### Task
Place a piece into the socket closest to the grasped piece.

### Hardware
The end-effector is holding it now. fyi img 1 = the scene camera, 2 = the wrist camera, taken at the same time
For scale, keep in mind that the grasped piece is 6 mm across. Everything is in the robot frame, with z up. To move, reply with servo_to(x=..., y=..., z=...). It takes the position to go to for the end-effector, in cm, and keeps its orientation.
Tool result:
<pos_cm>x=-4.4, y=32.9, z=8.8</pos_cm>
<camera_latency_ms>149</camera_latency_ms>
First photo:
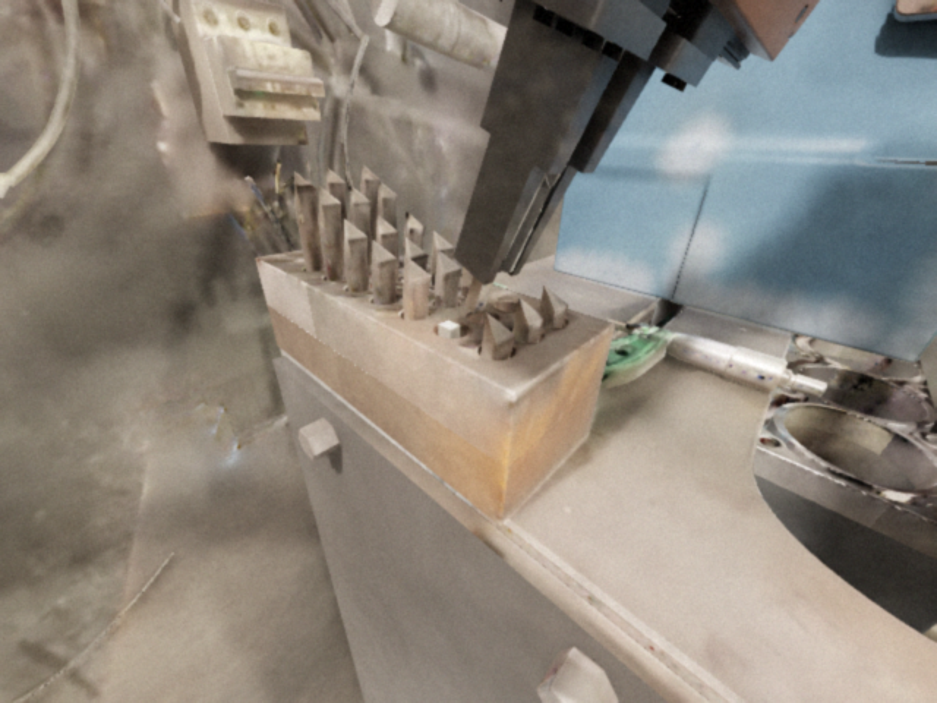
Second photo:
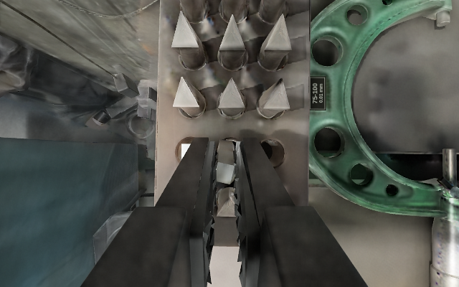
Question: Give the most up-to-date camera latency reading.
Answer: 149 ms
